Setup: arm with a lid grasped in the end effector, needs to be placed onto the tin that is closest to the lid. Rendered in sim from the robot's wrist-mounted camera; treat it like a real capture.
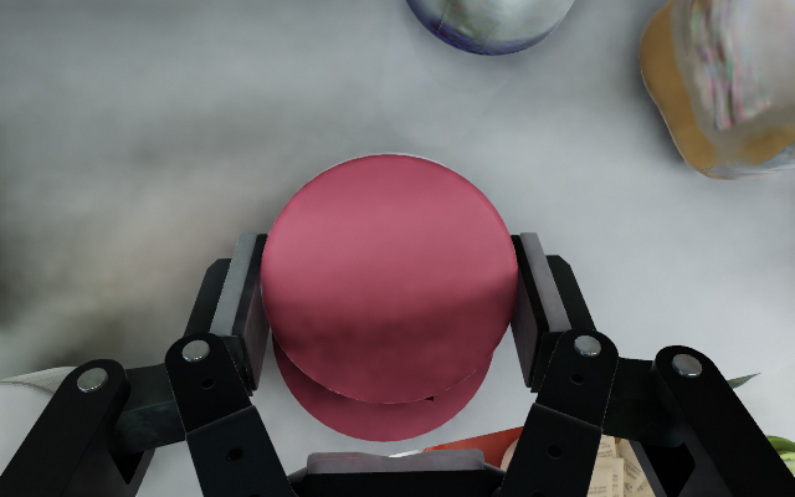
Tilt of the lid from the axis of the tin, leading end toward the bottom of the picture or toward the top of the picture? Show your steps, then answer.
Leading end at (389, 277)
10 mm back along its center line: (389, 288)
If it were straight, that would be at (393, 274)
The difference has a component of 13.6 px toward the bottom of the picture
At about 4.05 px/mm, that's 13.6 / 4.05 = 3.4 mm
Its back end leans asin(3.4 / 10) = 20° that way, so its leading end points toward the top of the picture
Answer: Up
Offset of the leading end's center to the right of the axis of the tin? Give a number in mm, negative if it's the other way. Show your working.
Leading end at (389, 277), tin at (386, 324)
Gap along the axis ≈ 15.6 mm
Pushed straight on, it lands at (384, 281)
Its miss has a component of 2.6 px left
Scale that way ≈ 3.42 px/mm
Offset = 2.6 / 3.42 = 0.8 mm
Answer: -0.8
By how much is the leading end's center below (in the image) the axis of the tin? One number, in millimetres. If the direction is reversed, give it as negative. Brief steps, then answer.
Leading end at (389, 277), tin at (386, 324)
Gap along the axis ≈ 15.6 mm
Pushed straight on, it lands at (384, 281)
Its miss has a component of 43.4 px toward the top of the picture
Scale that way ≈ 3.45 px/mm
Offset = 43.4 / 3.45 = 12.6 mm
Answer: -12.6
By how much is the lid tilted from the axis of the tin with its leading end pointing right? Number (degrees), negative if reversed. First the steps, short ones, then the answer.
Leading end at (389, 277)
10 mm back along its center line: (389, 288)
If it were straight, that would be at (393, 274)
The difference has a component of 3.6 px left
At about 4.03 px/mm, that's 3.6 / 4.03 = 0.9 mm
Its back end leans asin(0.9 / 10) = 5° that way, so its leading end points right
Answer: 5
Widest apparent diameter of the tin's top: 230 px
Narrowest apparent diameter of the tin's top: 224 px
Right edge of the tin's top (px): (497, 324)
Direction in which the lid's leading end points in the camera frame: [-0.02, -0.22, 0.98]
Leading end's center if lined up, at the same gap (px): (392, 325)
